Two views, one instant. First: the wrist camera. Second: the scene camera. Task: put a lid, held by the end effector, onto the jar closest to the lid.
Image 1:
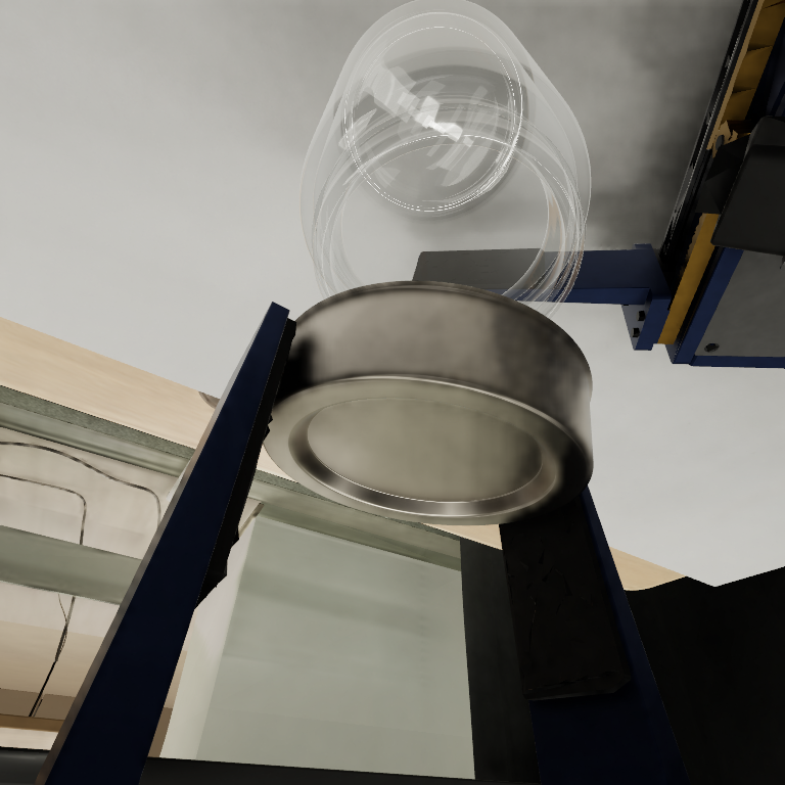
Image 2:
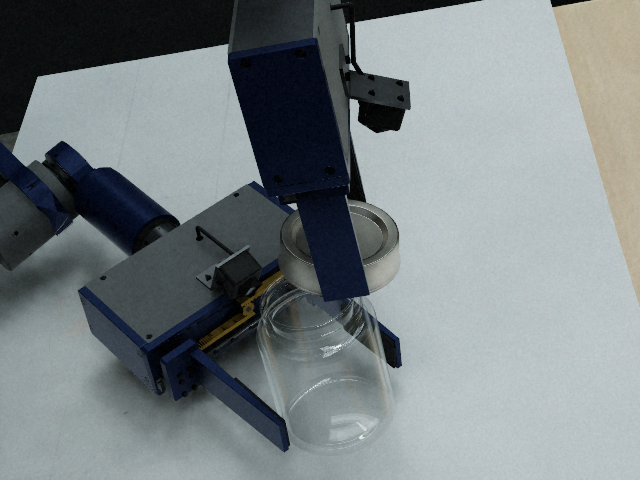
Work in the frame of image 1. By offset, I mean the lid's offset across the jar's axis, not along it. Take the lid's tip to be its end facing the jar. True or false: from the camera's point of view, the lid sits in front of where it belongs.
False

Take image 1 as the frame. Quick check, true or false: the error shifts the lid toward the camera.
False

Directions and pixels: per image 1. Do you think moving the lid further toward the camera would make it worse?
No

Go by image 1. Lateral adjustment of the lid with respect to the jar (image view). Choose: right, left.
Right

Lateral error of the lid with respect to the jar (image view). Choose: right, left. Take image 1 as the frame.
Left

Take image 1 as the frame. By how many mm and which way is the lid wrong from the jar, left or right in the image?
5.5 mm left

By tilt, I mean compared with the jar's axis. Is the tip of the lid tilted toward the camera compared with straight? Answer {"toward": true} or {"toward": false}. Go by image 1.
{"toward": true}

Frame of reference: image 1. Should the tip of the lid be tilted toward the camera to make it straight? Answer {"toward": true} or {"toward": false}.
{"toward": false}

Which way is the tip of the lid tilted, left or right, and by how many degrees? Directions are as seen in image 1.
Right, 7.5 degrees
